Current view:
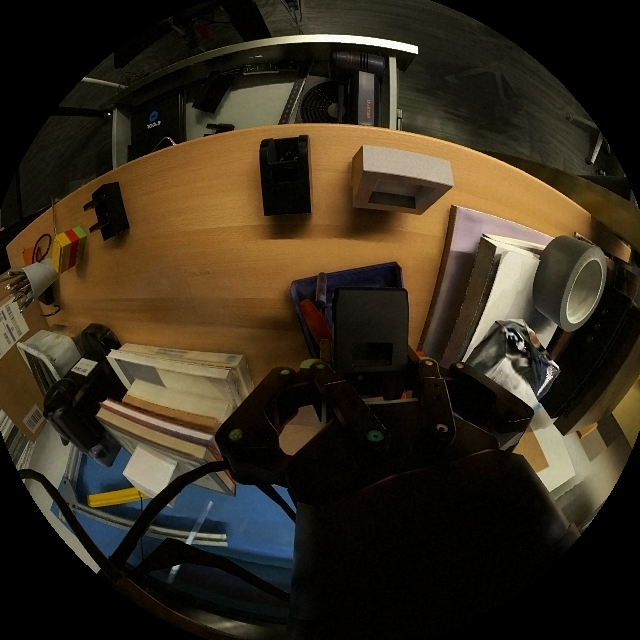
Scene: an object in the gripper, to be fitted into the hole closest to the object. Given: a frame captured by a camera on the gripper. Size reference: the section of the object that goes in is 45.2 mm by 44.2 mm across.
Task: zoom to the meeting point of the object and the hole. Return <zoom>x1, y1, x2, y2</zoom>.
<zoom>190, 110, 540, 460</zoom>
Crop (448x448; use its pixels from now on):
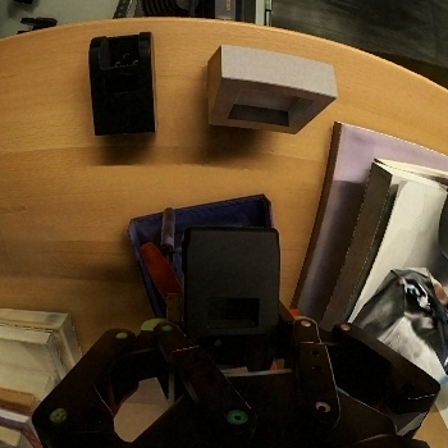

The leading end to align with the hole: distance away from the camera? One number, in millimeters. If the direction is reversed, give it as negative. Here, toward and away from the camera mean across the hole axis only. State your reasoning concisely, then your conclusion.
Leading end at [225, 230], hole at [268, 109]
Gap along the axis ≈ 81.9 mm
Pushed straight in, it lands at [226, 90]
Its miss has a component of 18.9 px towards the camera
Scale that way ≈ 0.75 px/mm
Offset = 18.9 / 0.75 = 25.2 mm
Final answer: 25.2

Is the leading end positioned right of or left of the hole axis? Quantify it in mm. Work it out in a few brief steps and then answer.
Leading end at [225, 230], hole at [268, 109]
Gap along the axis ≈ 81.9 mm
Pushed straight in, it lands at [226, 90]
Its miss has a component of 40.8 px left
Scale that way ≈ 1.63 px/mm
Offset = 40.8 / 1.63 = 25.0 mm
Final answer: 25.0 mm left

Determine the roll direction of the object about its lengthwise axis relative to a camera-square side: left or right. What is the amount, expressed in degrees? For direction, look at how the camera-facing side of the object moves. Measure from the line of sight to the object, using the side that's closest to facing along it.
10° right
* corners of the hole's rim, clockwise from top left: [240, 87], [315, 100], [289, 126], [227, 118]
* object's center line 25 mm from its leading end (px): [225, 277]
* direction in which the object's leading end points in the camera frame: [0.00, -1.00, -0.04]
